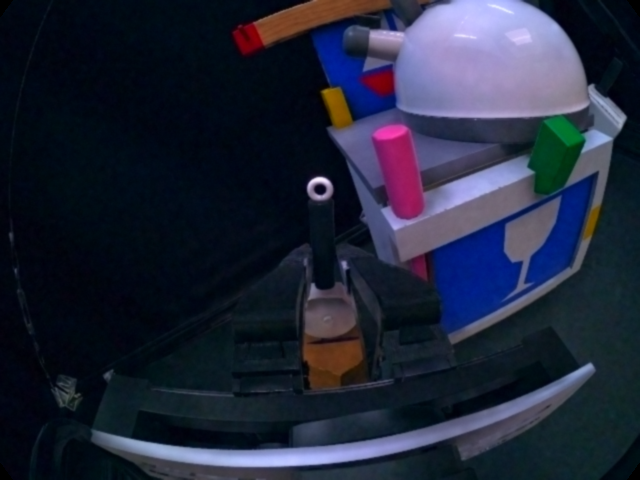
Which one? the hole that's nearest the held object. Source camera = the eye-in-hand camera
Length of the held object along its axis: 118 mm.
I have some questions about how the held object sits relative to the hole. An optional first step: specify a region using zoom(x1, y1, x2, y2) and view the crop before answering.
zoom(210, 130, 460, 380)
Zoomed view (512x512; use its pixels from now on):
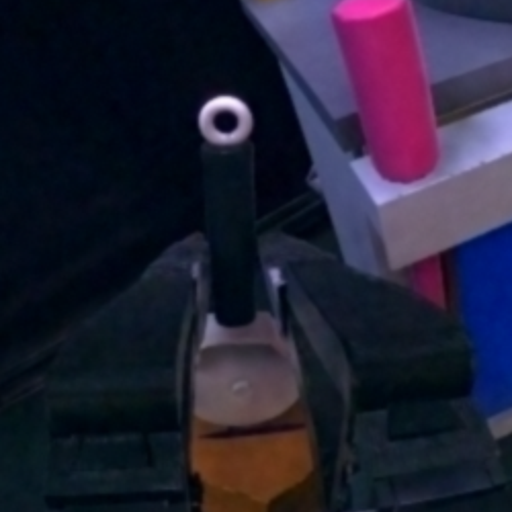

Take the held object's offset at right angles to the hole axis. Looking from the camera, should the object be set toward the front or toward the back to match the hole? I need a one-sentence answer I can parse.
It should be set toward the front.

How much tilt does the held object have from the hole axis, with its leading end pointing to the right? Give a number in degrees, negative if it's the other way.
-1

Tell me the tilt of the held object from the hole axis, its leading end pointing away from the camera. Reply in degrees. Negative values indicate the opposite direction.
1

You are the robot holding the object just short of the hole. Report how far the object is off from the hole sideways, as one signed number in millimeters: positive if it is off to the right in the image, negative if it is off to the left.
-4.3 mm

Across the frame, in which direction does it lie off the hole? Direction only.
left

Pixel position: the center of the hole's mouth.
(255, 431)

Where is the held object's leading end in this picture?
(243, 424)

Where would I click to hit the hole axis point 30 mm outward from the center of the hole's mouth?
(253, 373)

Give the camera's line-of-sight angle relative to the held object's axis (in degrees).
38

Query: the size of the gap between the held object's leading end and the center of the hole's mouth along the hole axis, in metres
0.0024

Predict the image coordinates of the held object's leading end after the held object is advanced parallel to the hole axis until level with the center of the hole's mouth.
(243, 428)

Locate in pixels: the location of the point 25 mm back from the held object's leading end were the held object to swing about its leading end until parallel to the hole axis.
(240, 376)
